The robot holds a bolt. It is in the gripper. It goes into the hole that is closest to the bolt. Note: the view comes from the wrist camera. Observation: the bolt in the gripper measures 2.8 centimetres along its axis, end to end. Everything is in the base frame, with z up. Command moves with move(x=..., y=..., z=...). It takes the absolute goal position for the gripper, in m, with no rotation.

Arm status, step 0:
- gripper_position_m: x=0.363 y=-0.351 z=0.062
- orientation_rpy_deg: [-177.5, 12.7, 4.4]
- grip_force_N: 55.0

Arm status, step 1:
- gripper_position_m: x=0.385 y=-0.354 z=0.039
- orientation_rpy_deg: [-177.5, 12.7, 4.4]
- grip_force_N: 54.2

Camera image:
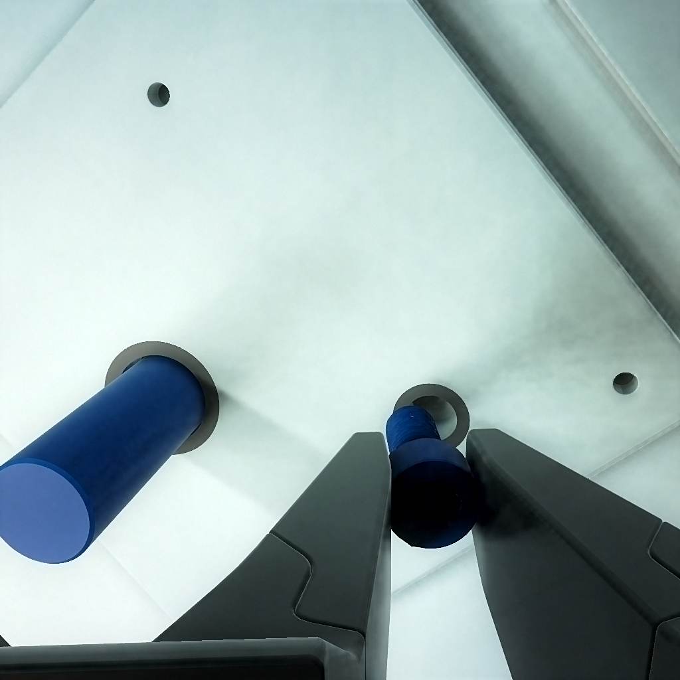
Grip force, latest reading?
54.2 N
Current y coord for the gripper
-0.354
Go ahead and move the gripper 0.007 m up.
move(x=0.385, y=-0.354, z=0.046)
